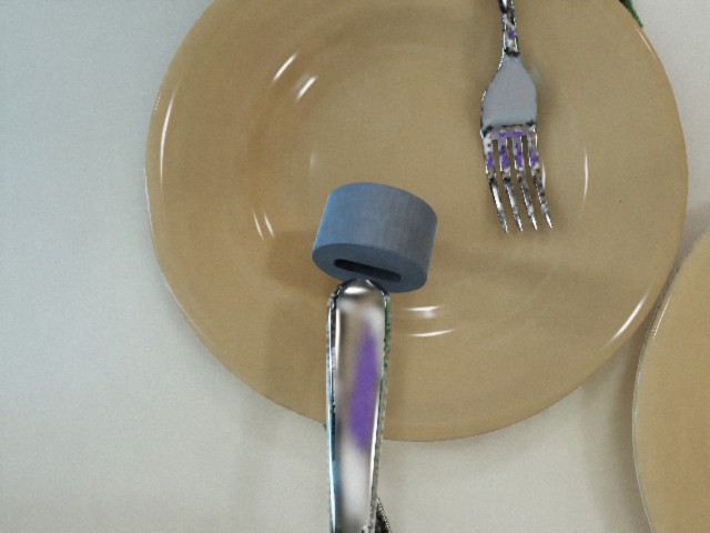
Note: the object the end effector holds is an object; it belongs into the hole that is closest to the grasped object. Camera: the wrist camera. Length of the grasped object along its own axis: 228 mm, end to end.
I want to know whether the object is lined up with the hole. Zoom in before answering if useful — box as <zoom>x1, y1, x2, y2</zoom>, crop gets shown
<zoom>130, 140, 520, 530</zoom>
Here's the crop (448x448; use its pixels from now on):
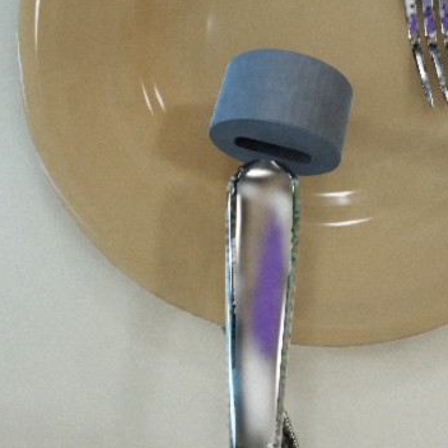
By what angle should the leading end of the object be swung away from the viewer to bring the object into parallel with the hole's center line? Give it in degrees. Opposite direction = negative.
3
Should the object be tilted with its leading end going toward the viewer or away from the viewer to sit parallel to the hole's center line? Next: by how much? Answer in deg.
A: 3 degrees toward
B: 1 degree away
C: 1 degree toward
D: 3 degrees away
D
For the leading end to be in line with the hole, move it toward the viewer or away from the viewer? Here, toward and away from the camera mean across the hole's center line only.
away
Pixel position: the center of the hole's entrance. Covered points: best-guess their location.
(273, 150)
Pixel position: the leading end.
(265, 161)
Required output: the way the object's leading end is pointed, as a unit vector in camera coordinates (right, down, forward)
[0.04, -0.95, 0.31]
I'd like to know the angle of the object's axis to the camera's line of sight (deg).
74 degrees
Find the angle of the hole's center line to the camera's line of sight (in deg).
69 degrees
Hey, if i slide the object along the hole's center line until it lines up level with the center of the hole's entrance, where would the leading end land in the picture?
(270, 141)
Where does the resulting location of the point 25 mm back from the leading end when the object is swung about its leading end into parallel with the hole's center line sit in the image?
(242, 256)
